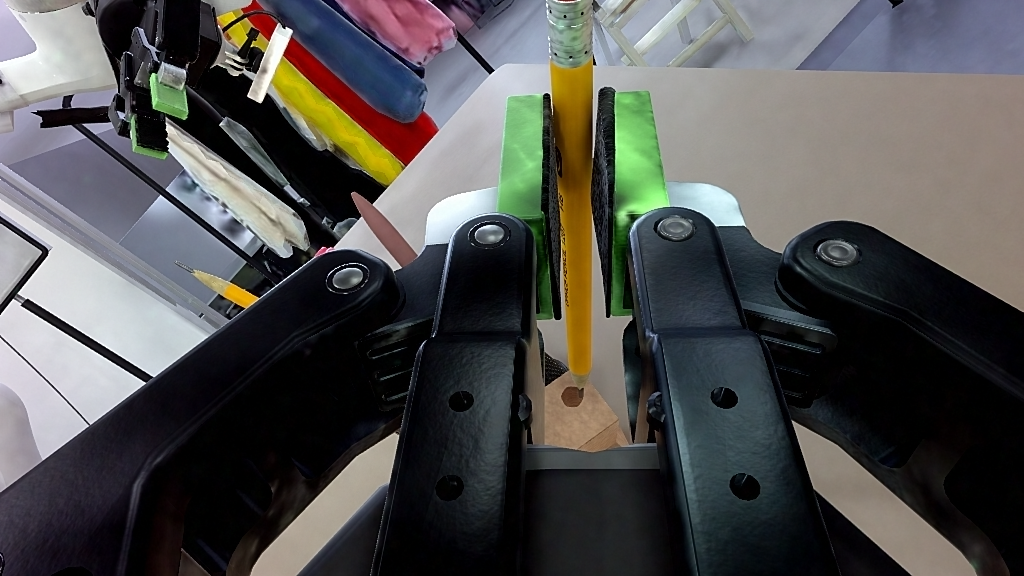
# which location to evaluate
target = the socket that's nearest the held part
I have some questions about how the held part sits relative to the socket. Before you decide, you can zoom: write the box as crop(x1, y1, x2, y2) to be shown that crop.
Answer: crop(530, 340, 630, 440)
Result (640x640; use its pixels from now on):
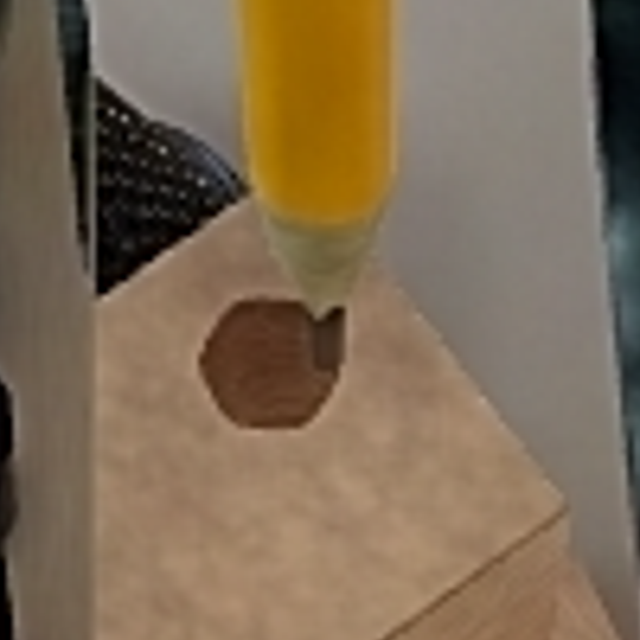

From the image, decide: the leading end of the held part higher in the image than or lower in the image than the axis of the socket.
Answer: lower

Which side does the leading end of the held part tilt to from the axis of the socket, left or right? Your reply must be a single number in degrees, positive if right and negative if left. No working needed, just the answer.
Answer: -1

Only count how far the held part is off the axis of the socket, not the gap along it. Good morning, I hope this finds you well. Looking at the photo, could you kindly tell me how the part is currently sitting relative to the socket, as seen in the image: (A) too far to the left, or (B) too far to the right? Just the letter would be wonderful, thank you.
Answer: B

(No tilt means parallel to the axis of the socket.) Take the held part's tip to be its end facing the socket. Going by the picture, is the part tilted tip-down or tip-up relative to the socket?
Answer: tip-down

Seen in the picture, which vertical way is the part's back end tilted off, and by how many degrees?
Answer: Up, 9°

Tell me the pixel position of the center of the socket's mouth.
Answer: (270, 363)

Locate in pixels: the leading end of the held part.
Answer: (327, 366)

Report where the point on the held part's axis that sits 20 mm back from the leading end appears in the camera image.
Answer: (322, 213)

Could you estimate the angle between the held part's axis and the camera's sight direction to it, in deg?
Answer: 23

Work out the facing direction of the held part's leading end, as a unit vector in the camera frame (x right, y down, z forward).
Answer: [0.10, 0.54, 0.83]

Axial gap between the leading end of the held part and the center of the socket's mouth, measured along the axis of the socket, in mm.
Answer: Hard to tell when looking along the axis: roughly 2 to 27 mm. A side view would help.

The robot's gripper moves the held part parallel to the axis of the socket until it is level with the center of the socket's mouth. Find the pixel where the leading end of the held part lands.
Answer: (329, 389)
